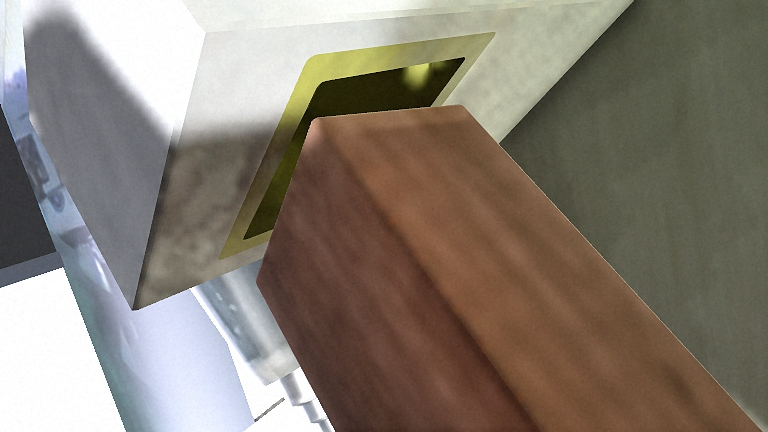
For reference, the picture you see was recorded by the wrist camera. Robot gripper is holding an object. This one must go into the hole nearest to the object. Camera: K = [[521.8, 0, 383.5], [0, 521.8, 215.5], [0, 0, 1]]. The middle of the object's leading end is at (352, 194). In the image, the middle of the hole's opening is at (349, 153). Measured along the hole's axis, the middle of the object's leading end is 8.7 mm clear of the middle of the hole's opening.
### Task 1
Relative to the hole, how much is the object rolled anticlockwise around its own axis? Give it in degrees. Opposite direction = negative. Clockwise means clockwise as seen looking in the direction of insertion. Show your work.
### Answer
Across its leading end, its midline runs from (277, 210) to (413, 181)
Matched to the hole, that would run from (276, 211) to (414, 181)
So it's rolled about 1° clockwise
Answer: -1
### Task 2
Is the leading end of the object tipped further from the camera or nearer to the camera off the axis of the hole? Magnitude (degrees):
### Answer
11 deg further
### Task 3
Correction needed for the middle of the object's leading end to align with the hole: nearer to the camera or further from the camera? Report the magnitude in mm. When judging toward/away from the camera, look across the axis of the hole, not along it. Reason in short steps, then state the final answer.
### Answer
Leading end at (352, 194), hole at (349, 153)
Gap along the axis ≈ 8.7 mm
Pushed straight in, it lands at (326, 157)
Its miss has a component of 10.0 px nearer to the camera
Scale that way ≈ 2.05 px/mm
Offset = 10.0 / 2.05 = 4.9 mm
Answer: 4.9 mm further
